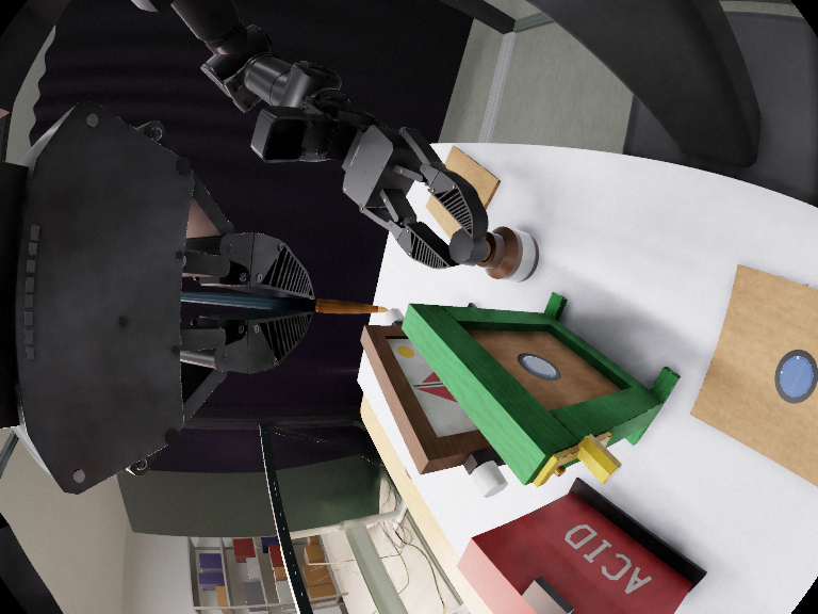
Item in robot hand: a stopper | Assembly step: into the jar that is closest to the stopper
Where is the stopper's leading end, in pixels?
(483, 250)

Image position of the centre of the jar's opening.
(483, 249)

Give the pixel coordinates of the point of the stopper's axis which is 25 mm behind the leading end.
(463, 246)

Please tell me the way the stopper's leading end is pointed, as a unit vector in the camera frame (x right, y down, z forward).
[0.81, 0.05, 0.58]

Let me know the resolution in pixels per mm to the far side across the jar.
0.7

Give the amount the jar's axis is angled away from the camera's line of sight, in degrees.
51°

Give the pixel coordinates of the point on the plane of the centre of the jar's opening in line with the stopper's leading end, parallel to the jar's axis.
(485, 251)

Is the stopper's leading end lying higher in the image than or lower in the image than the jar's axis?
Lower

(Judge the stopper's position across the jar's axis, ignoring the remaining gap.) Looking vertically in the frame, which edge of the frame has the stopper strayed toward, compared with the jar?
The bottom edge

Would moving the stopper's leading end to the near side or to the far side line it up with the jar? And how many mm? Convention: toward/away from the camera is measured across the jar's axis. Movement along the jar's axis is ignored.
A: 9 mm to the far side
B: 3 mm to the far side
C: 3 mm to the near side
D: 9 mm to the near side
B

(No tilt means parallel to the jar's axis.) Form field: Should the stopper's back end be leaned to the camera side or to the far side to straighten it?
The back end should be leaned 7° to the far side.

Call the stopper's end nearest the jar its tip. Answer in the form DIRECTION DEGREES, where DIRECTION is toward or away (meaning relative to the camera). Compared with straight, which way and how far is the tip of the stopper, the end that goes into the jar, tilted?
away 7
